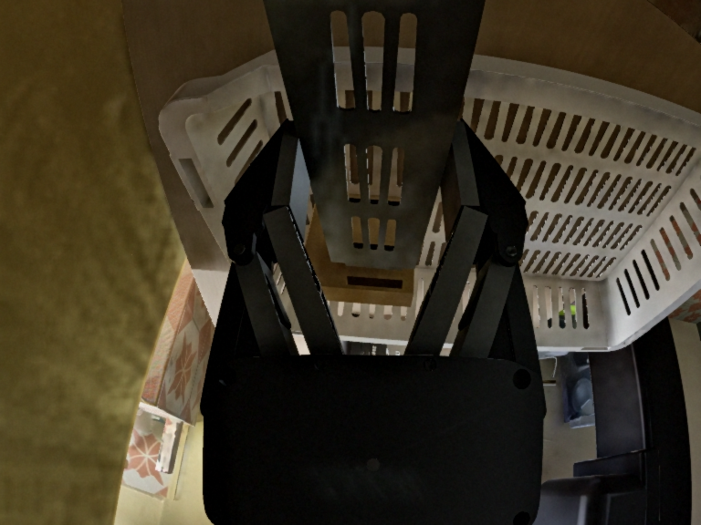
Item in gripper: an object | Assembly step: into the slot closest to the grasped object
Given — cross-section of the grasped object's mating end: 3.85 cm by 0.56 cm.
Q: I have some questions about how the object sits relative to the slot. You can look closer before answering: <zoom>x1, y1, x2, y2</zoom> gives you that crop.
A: <zoom>250, 80, 560, 390</zoom>
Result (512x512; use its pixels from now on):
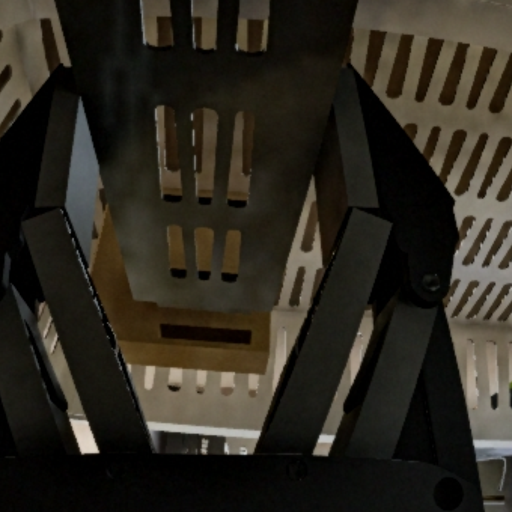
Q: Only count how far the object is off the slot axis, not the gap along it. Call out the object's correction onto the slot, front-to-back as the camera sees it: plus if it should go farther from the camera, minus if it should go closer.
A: -5.0 mm
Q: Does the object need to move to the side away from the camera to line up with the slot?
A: No
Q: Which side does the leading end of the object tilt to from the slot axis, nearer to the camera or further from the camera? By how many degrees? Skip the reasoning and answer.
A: 11.4 deg further
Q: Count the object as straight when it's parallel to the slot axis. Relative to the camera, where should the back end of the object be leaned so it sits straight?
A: Away from the camera
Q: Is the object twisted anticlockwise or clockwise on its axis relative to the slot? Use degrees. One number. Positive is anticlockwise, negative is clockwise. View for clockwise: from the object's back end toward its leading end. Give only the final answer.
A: -0.6
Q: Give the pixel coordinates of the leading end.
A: [204, 304]
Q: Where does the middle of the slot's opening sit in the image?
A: [205, 334]
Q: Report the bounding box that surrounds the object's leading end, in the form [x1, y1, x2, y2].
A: [157, 293, 252, 314]
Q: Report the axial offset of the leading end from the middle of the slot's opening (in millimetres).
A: 15.7
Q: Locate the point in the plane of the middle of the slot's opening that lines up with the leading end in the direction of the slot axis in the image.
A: [204, 324]
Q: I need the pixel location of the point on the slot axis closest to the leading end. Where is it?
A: [205, 314]
